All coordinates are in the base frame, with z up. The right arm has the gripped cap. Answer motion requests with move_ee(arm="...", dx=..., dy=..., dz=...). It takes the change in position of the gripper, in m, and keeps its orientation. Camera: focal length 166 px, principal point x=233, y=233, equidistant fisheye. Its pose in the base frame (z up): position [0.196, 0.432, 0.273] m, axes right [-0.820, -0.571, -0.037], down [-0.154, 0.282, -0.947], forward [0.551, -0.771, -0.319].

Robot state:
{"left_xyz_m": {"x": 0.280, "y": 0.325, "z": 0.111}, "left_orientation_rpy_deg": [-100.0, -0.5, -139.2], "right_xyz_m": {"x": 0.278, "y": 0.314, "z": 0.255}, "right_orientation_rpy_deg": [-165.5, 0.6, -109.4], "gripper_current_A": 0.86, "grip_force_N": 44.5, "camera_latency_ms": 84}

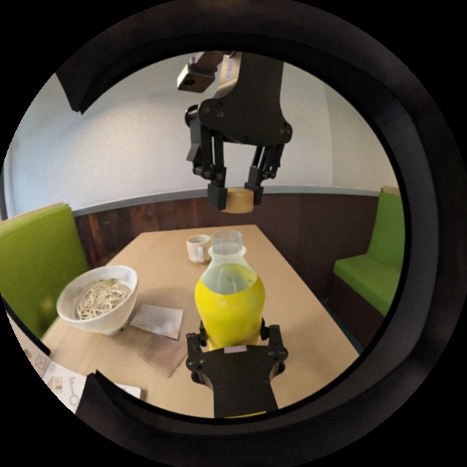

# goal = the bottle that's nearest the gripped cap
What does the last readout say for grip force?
44.5 N
